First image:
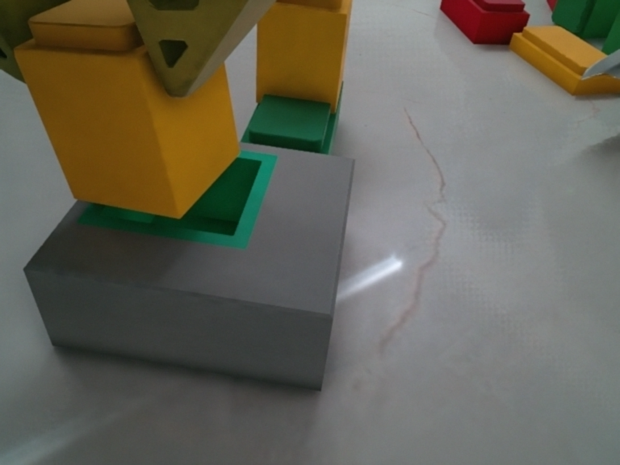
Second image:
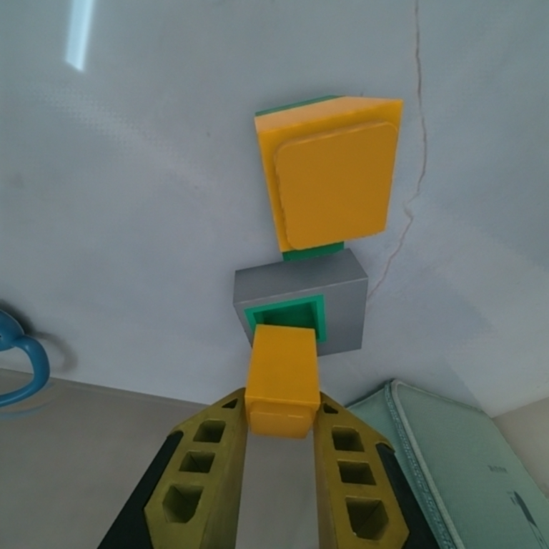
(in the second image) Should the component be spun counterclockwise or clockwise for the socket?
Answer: Counterclockwise
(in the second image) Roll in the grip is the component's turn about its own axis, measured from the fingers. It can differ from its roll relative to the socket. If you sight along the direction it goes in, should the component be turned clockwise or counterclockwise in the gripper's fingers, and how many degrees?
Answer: Counterclockwise, 5 degrees
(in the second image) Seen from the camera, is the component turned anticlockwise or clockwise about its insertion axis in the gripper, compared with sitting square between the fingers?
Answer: Clockwise
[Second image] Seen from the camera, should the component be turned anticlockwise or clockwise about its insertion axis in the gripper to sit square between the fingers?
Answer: Anticlockwise
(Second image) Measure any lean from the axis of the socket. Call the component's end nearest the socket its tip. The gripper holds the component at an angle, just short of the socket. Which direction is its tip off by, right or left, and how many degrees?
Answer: Right, 9 degrees
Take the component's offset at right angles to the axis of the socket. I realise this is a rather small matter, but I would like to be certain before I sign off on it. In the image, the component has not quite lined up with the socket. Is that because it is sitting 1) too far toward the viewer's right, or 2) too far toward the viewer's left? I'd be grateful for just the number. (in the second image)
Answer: 2
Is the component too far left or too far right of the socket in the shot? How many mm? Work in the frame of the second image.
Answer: Left, 4.6 mm
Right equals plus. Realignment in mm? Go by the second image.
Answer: 4.6 mm
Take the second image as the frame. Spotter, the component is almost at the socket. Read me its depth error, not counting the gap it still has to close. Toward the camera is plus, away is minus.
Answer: -6.2 mm
